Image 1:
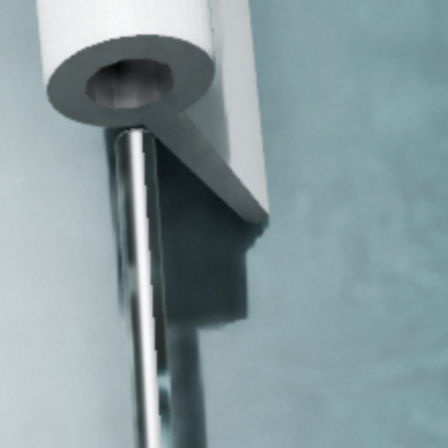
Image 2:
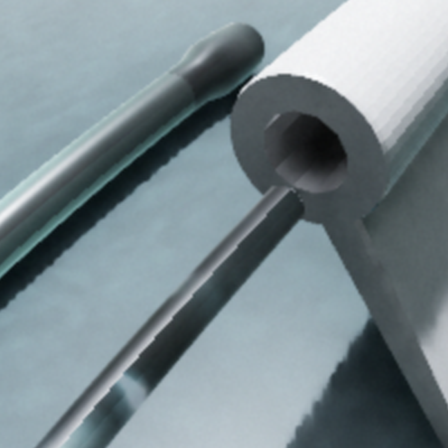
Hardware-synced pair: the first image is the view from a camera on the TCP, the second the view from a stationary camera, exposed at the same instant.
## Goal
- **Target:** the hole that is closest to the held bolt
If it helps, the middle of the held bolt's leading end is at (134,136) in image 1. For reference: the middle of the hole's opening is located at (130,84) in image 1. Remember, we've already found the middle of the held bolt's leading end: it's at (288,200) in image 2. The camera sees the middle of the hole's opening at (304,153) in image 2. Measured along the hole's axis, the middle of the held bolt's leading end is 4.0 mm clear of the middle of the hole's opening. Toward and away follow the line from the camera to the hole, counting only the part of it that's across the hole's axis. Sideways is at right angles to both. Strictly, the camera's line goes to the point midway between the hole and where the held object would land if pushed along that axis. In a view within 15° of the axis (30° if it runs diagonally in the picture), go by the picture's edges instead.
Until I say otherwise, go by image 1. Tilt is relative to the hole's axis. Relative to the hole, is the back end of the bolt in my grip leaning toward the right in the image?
No
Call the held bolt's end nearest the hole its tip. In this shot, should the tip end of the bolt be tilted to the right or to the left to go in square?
It should be tilted to the left.
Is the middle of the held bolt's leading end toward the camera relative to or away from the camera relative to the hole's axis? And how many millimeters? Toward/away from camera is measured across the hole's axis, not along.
Away, 3 mm
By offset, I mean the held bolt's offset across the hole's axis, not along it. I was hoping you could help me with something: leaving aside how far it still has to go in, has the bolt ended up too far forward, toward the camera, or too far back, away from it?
back
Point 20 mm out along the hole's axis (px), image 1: (147,270)
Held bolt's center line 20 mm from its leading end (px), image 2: (171,330)
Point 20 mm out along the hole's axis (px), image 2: (195,274)
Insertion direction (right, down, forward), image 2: [0.38, -0.65, 0.66]
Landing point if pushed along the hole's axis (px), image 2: (307,179)
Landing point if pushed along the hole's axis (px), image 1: (131,100)
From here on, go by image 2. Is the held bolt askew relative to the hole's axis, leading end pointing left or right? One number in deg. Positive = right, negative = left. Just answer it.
1
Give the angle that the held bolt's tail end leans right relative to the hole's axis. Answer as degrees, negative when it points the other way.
-1
